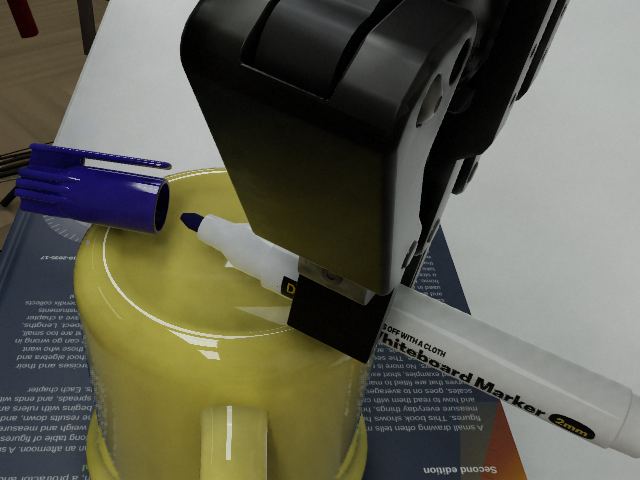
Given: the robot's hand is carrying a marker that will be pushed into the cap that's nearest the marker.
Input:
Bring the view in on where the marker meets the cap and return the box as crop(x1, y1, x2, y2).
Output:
crop(110, 100, 330, 320)
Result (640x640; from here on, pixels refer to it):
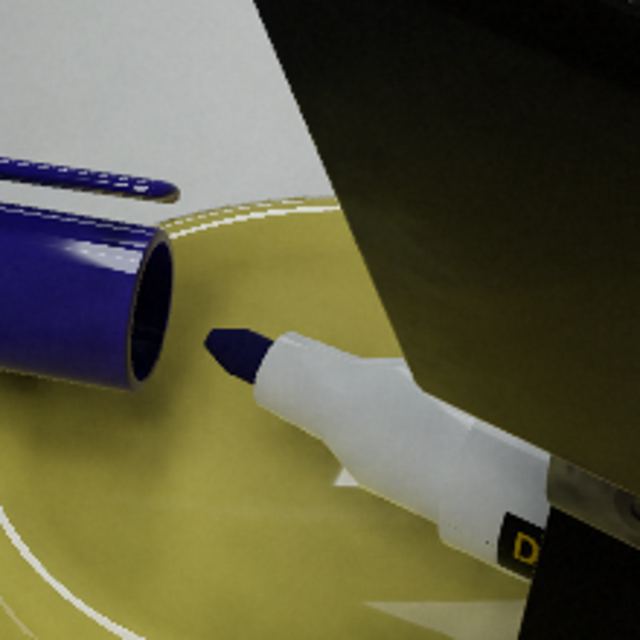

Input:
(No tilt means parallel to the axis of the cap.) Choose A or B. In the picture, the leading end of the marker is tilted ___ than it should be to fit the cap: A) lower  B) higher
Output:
B

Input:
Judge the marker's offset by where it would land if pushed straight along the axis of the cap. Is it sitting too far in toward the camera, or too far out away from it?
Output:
Too far in toward the camera

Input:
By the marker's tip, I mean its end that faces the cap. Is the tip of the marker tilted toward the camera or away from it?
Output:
away

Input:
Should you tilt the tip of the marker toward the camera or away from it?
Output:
toward

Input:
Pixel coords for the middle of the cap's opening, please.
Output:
(151, 311)

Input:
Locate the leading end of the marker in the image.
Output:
(206, 336)

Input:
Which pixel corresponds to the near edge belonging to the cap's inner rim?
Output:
(134, 308)

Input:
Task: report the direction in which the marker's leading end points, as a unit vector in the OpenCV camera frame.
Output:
[-0.88, -0.40, 0.26]

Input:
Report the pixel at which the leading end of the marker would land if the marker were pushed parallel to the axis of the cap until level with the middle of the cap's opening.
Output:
(126, 322)
